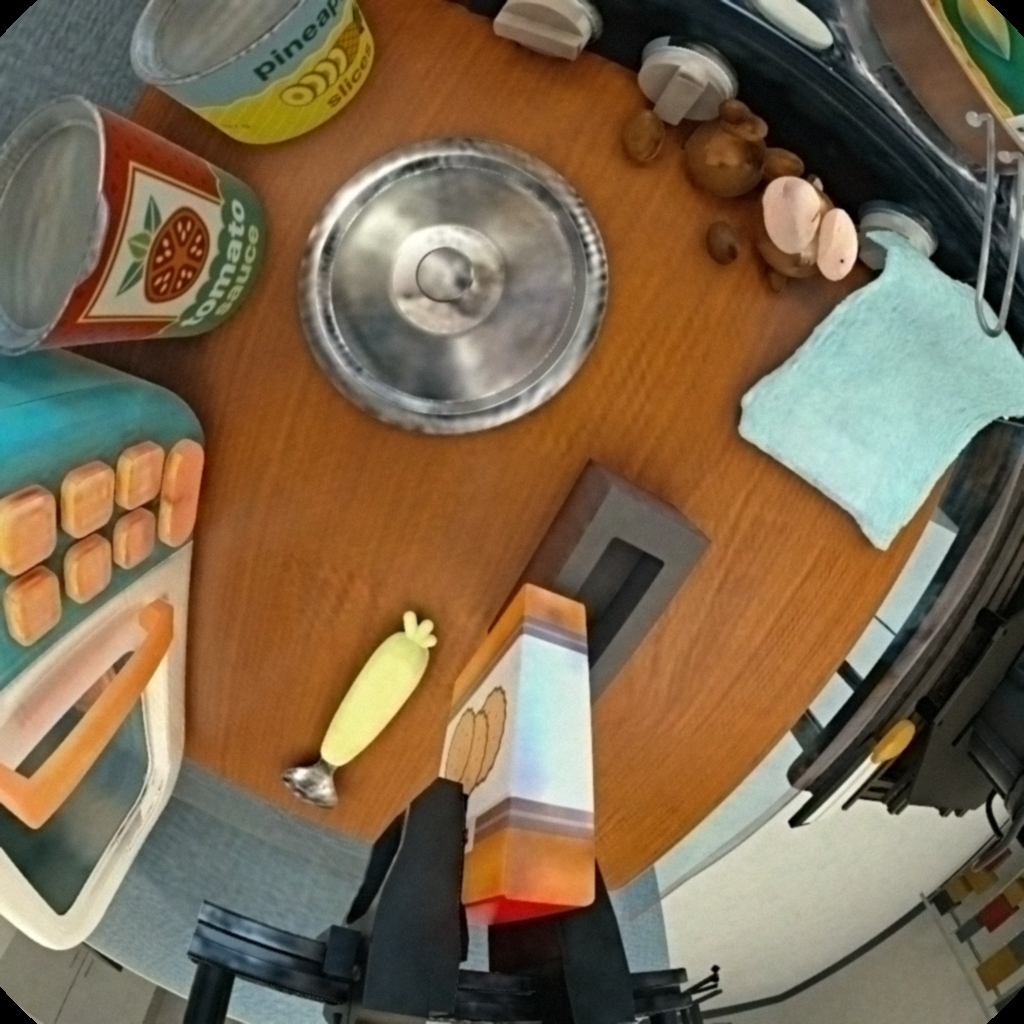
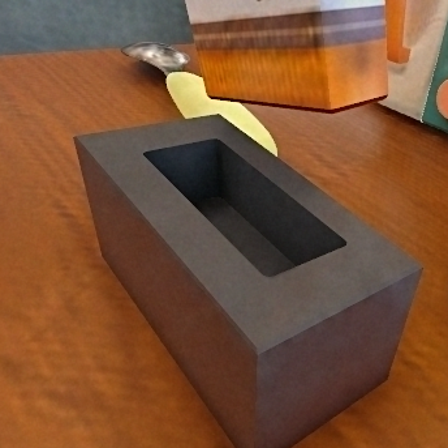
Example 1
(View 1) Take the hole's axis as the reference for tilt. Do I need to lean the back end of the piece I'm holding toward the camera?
Yes.
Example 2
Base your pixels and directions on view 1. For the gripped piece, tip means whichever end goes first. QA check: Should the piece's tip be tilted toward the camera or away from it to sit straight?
The tip should be tilted 15° away from the camera.
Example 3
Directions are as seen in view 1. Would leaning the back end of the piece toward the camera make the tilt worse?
No
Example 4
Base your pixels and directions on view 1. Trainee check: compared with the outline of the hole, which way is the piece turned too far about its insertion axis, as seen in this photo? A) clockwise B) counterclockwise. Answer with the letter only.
B
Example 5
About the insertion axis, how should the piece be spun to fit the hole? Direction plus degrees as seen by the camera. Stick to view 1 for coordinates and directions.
CW 2°
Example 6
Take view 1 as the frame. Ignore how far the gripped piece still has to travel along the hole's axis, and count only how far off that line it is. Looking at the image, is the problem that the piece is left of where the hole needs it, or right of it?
It's left of it.
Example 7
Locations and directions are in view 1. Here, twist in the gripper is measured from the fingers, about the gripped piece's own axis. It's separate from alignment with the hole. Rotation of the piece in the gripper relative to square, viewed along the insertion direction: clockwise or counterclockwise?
Counterclockwise
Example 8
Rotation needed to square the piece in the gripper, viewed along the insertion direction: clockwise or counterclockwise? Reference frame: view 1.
Clockwise
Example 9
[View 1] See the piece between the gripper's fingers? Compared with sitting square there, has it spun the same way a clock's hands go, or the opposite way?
It has spun the opposite way to a clock's hands, by 3°.
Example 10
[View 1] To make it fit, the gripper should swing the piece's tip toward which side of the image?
Left
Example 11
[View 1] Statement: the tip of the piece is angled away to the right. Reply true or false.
true
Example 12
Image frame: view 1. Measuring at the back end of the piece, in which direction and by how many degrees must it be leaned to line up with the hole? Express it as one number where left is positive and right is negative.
-8°
